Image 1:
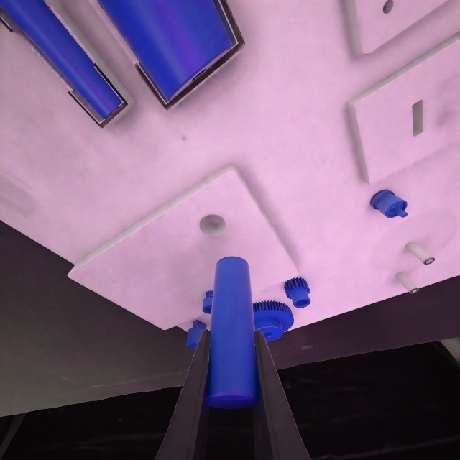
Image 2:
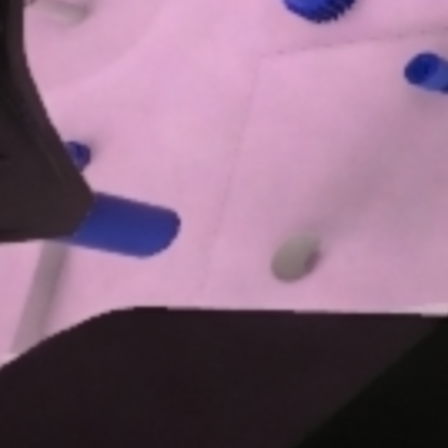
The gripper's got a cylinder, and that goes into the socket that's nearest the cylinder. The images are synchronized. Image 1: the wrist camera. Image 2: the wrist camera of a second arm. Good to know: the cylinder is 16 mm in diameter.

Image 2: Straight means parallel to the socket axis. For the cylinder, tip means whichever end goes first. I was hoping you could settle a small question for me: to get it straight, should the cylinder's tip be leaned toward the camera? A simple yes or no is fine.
Yes

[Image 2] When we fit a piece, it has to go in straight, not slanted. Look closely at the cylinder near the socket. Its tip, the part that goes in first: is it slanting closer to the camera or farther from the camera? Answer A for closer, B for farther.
B

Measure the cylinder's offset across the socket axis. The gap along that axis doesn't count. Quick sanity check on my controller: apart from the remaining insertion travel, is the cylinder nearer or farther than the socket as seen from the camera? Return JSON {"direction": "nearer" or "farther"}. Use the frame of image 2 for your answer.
{"direction": "farther"}
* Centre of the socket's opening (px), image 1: (212, 225)
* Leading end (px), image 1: (232, 267)
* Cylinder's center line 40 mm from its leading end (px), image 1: (232, 365)
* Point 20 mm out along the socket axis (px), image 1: (211, 246)
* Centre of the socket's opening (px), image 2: (296, 256)
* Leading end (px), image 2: (153, 232)
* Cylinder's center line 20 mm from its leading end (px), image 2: (91, 219)
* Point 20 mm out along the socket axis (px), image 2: (245, 245)
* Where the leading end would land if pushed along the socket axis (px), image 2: (265, 255)
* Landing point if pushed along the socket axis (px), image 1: (228, 220)

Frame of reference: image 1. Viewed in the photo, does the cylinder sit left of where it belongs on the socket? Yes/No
No

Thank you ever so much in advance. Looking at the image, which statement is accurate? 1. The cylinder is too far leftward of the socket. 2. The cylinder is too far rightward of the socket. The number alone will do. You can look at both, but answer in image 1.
2
